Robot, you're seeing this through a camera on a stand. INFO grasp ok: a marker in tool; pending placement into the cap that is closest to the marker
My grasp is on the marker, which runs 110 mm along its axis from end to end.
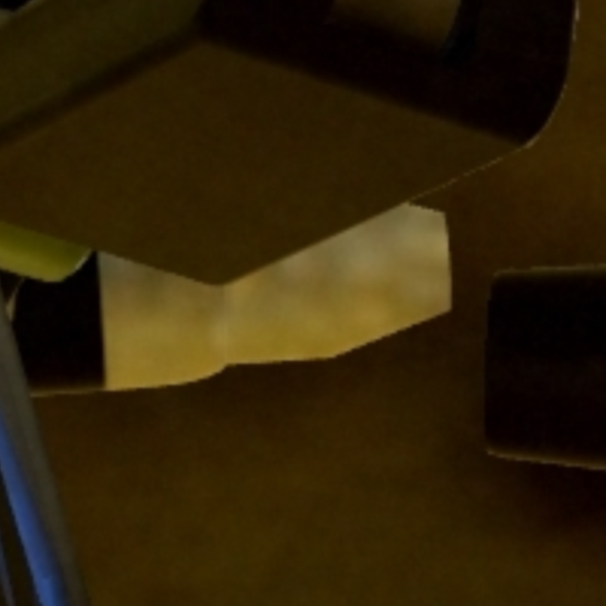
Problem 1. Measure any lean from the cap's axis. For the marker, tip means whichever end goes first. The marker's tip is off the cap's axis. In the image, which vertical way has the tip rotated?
Up
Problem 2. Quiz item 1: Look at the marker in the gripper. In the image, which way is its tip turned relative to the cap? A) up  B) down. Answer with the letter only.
A
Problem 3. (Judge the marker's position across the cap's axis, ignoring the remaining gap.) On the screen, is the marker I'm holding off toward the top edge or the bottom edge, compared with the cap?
top
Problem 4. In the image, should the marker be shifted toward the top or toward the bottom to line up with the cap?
Toward the bottom
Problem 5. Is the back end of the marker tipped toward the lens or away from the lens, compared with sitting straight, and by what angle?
Toward the lens, 8°
